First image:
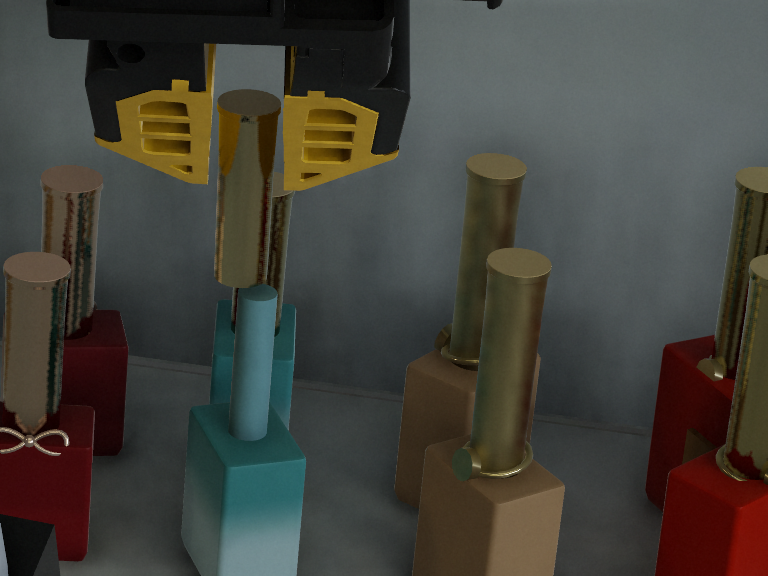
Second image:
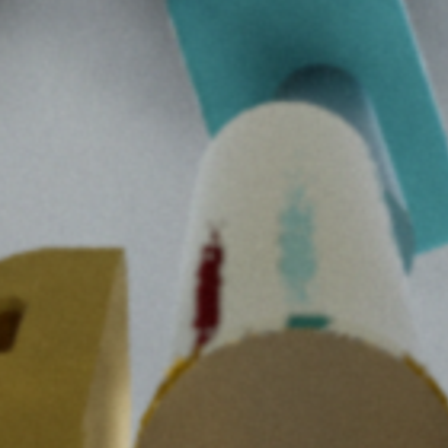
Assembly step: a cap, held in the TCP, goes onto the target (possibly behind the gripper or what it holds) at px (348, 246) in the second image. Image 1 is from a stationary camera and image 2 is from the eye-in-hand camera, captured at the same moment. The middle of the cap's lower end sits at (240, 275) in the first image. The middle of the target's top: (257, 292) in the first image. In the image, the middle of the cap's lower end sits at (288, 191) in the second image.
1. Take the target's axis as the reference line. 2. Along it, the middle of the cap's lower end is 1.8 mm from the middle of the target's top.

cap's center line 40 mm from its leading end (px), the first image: (248, 121)
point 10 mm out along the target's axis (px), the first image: (260, 254)
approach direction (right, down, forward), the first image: [-0.09, 0.89, 0.45]
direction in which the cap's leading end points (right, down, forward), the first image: [-0.07, 0.89, 0.46]
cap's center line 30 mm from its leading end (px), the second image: (295, 363)
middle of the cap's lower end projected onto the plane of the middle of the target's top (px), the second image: (287, 184)
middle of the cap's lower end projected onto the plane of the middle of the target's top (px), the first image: (240, 282)
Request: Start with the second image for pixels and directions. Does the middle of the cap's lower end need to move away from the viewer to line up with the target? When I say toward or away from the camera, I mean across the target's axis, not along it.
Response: yes
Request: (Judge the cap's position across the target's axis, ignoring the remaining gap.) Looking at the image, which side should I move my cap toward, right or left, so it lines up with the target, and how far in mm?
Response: Right, 3.5 mm
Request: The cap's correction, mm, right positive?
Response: 3.5 mm
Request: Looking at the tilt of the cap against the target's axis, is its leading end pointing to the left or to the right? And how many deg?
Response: right, 1.2 deg
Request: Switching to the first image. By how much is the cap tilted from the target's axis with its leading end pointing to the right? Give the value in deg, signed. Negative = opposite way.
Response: 1.2
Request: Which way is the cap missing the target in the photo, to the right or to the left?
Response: It's missing it to the left.
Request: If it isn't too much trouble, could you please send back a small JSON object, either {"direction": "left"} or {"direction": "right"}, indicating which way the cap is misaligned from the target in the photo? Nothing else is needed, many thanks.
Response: {"direction": "left"}
